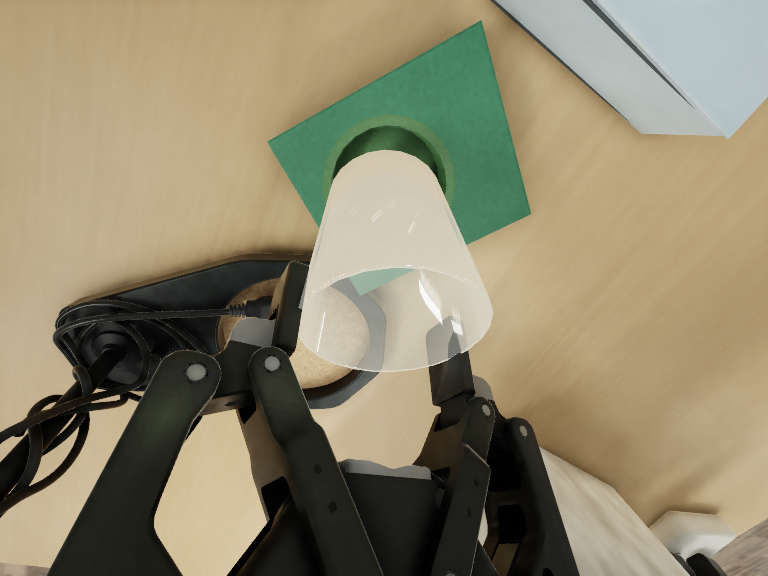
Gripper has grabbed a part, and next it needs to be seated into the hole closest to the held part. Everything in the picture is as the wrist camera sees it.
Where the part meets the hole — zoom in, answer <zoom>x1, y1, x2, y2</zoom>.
<zoom>230, 70, 550, 390</zoom>
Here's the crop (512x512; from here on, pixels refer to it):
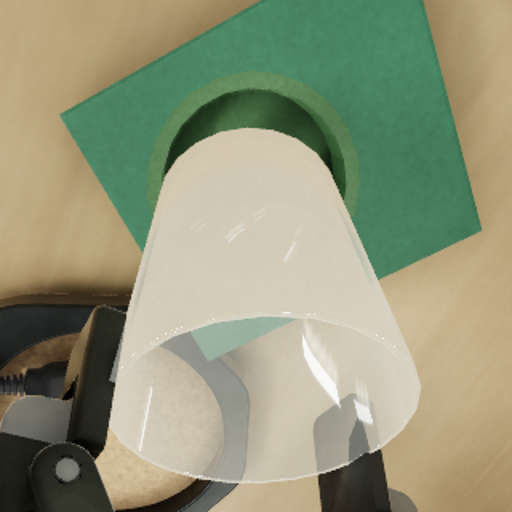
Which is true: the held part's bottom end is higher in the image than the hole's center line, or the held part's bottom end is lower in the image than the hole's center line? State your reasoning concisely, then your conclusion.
Leading end at (248, 213), hole at (255, 192)
Gap along the axis ≈ 12.9 mm
Pushed straight in, it lands at (244, 205)
Its miss has a component of 13.5 px toward the bottom of the picture
Scale that way ≈ 2.86 px/mm
Offset = 13.5 / 2.86 = 4.7 mm
Final answer: lower
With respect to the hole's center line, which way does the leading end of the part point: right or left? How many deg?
3° right
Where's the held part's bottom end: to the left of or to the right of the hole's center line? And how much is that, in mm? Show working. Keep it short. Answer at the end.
Leading end at (248, 213), hole at (255, 192)
Gap along the axis ≈ 12.9 mm
Pushed straight in, it lands at (244, 205)
Its miss has a component of 10.5 px left
Scale that way ≈ 2.77 px/mm
Offset = 10.5 / 2.77 = 3.8 mm
Final answer: 3.8 mm left
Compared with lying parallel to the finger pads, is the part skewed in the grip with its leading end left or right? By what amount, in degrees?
1° left
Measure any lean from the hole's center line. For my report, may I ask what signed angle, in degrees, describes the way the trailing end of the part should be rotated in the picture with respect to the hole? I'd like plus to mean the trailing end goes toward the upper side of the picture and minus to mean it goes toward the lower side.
+24°
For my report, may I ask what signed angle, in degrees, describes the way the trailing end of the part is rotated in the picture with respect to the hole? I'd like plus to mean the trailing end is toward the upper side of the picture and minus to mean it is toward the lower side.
-24°
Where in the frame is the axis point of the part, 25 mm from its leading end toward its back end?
(251, 262)
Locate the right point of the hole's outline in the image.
(346, 190)
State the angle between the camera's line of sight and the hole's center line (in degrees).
12
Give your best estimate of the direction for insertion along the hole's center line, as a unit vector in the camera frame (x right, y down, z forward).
[-0.09, -0.45, 0.89]
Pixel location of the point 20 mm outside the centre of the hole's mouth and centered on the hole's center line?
(261, 203)
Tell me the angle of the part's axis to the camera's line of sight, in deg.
36
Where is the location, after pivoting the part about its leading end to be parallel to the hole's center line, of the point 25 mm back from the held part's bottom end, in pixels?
(256, 232)
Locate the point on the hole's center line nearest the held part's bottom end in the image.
(259, 199)
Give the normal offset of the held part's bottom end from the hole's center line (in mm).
6.1
